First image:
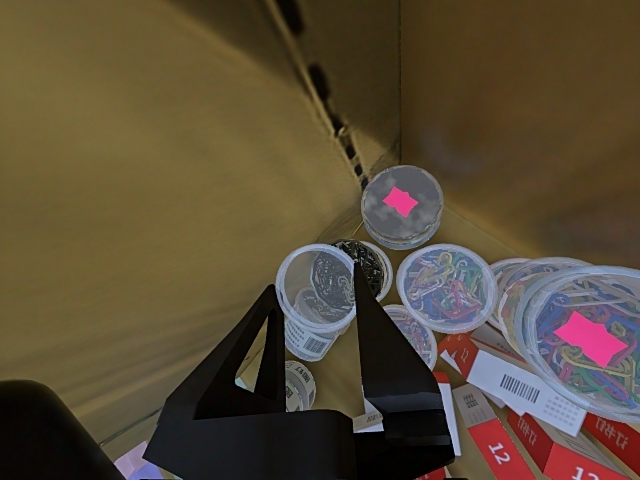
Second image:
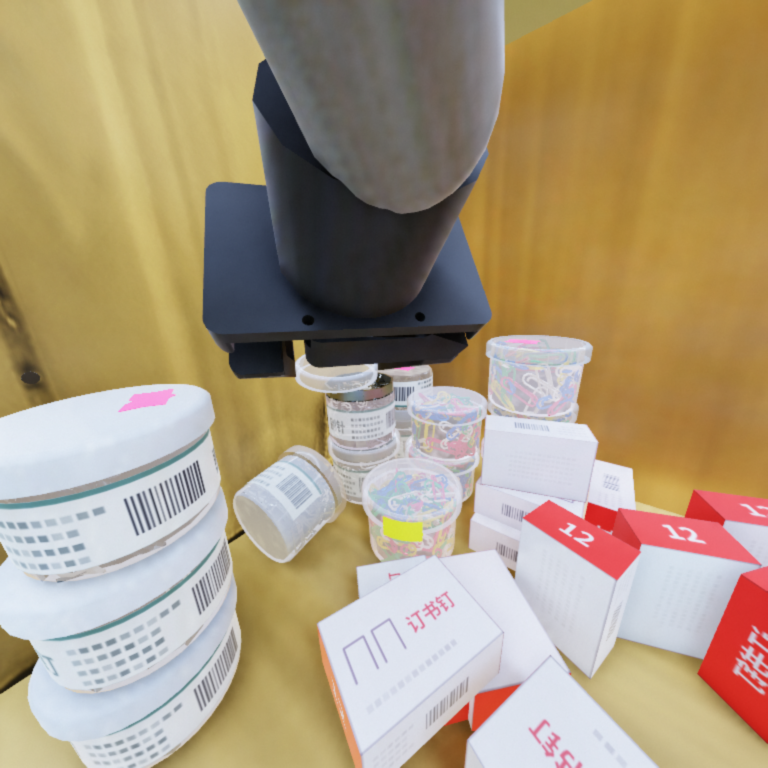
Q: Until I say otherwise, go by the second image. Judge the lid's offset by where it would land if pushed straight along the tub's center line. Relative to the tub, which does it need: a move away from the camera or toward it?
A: away

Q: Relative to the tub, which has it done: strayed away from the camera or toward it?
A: toward

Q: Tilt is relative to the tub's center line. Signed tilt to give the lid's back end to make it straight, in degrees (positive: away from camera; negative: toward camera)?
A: +10°

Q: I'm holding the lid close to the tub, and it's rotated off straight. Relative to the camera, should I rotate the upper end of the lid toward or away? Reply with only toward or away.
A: away

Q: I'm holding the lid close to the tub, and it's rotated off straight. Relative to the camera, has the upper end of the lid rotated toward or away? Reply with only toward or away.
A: toward

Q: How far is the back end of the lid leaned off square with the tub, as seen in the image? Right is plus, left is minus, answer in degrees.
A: 3°

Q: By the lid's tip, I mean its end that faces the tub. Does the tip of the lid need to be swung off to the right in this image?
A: Yes.

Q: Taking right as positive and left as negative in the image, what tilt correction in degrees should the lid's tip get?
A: 3°

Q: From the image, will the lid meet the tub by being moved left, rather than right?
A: No
